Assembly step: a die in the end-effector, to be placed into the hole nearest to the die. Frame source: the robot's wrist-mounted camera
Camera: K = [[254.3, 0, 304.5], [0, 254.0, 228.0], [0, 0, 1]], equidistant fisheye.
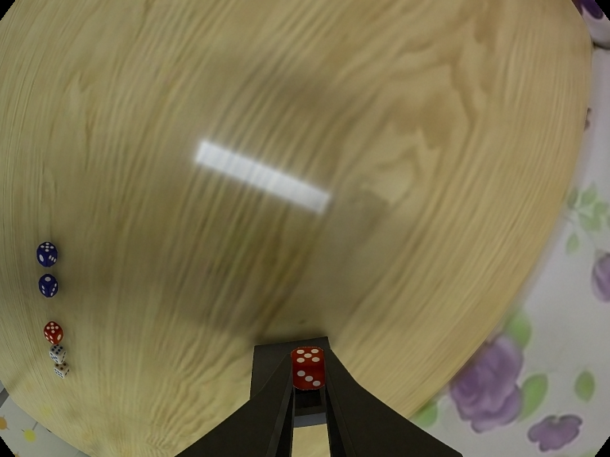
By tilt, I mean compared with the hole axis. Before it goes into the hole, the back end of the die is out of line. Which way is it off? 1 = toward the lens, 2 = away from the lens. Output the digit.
2
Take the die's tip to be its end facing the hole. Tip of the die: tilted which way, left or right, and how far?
7° to the left
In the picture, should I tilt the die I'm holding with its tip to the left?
No
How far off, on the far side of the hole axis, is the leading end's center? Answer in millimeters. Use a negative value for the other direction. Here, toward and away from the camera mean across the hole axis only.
-3.5
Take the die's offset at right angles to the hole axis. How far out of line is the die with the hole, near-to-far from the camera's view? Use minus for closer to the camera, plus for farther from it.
-3.5 mm
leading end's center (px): [308, 379]
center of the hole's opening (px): [305, 395]
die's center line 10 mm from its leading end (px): [308, 362]
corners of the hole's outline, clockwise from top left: [289, 386], [318, 382], [322, 405], [291, 409]
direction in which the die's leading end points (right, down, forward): [0.03, 0.99, 0.14]
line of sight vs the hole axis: 34 deg
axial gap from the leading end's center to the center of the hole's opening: 17.2 mm
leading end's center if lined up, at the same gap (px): [300, 375]
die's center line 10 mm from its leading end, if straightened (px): [305, 365]
